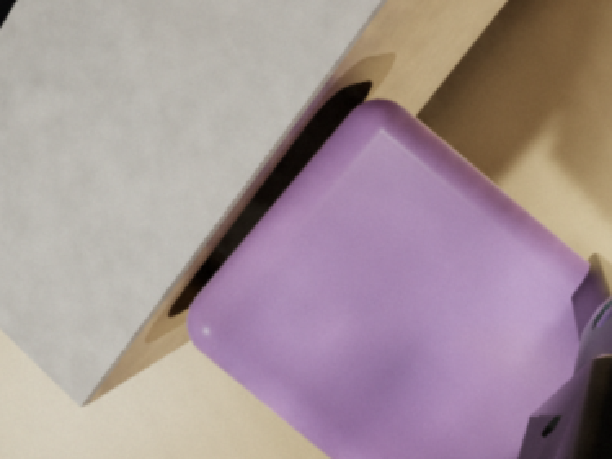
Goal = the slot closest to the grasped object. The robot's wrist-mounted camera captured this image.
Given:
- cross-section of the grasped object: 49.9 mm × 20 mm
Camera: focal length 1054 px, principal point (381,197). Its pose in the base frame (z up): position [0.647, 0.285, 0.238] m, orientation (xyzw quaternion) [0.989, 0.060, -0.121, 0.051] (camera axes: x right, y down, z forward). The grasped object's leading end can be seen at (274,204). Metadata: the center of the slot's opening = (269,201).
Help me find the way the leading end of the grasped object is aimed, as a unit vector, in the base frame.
[-0.81, 0.56, 0.17]
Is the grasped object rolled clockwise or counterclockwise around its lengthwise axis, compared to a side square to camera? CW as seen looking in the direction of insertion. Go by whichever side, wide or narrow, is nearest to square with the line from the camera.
Counterclockwise
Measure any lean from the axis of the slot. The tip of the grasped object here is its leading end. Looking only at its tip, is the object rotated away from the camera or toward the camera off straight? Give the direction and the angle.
Toward the camera, 10°
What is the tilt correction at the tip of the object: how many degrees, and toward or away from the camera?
10° away from the camera
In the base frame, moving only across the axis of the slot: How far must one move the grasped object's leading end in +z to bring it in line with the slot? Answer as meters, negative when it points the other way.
-0.0086
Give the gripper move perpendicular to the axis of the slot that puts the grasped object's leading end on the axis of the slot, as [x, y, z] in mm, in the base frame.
[-1.6, -2.4, -8.6]
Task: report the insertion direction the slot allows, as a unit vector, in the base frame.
[-0.83, 0.56, 0.00]
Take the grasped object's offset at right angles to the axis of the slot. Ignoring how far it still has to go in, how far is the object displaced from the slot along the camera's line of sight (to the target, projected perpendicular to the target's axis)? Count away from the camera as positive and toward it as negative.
-9.1 mm
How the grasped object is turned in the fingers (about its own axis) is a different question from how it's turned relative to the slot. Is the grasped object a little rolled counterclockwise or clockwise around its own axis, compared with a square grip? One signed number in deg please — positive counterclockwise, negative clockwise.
-13
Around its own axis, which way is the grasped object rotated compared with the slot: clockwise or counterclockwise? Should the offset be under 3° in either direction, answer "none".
Clockwise
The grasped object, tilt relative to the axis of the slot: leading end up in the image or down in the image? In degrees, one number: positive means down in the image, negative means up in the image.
3
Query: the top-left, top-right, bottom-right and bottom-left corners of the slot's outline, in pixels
(333,88), (382,77), (218,291), (155,326)
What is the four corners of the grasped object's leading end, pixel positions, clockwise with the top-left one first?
(367,90), (364,99), (189,308), (175,319)
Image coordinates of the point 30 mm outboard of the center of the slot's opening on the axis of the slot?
(401,320)
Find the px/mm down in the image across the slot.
5.9
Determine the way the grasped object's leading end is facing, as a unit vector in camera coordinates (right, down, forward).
[-0.77, -0.64, -0.04]
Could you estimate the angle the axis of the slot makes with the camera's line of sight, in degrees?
78°
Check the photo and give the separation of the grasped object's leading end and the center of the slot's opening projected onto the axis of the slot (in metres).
0.0028 m
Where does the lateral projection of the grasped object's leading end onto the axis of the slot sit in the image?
(281,212)
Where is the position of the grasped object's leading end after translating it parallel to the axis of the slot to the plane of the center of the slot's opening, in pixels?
(262,192)
